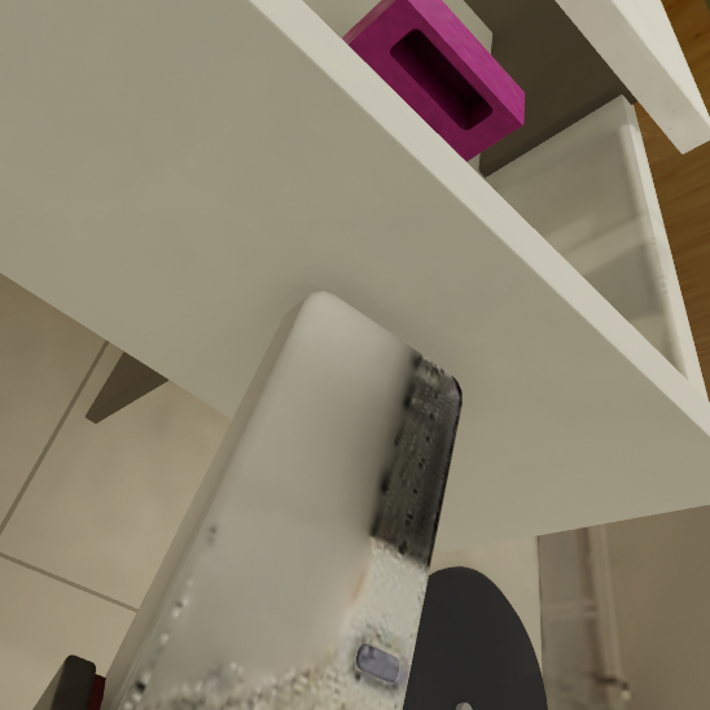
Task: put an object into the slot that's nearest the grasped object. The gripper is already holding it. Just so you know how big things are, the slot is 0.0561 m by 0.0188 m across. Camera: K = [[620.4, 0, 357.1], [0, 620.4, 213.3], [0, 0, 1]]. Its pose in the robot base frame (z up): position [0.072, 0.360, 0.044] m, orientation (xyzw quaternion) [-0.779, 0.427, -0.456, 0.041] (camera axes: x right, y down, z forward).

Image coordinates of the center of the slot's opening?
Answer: (442, 81)
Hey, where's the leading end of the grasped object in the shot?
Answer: (379, 340)
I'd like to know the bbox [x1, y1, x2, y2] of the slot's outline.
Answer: [386, 25, 495, 132]
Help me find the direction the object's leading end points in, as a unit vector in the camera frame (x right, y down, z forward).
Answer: [0.29, -0.68, 0.67]
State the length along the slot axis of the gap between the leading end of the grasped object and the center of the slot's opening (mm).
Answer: 155.8 mm
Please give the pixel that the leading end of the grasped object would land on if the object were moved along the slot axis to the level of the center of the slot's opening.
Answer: (443, 80)
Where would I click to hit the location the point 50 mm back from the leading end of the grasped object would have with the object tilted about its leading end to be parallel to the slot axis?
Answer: (336, 517)
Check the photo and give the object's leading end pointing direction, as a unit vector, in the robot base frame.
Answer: [0.99, 0.00, 0.12]
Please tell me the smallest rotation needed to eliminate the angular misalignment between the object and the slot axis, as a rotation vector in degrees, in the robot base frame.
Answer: [0, 7, 0]
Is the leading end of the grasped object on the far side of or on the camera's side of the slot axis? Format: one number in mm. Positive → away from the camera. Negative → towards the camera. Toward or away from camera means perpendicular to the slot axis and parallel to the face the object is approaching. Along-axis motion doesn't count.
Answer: -0.7
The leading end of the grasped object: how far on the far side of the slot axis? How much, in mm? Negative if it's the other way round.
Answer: -0.7
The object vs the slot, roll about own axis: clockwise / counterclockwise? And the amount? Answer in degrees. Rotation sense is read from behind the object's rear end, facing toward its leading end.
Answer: Counterclockwise, 9°
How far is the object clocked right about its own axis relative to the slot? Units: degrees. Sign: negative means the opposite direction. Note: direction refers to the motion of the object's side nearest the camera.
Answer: -9
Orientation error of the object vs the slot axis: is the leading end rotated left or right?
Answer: Right
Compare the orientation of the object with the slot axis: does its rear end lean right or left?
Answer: Left
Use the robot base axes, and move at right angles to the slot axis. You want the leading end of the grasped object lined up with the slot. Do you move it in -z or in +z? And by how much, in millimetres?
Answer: -z, 0.8 mm
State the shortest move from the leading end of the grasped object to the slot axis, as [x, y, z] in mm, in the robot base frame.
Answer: [0.0, -0.1, -0.8]
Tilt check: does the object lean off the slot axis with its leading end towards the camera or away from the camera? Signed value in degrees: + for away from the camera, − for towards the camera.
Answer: -5
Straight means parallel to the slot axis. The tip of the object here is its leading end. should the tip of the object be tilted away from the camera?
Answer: yes
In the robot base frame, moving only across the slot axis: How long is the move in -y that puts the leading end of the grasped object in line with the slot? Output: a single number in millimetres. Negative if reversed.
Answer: 0.1
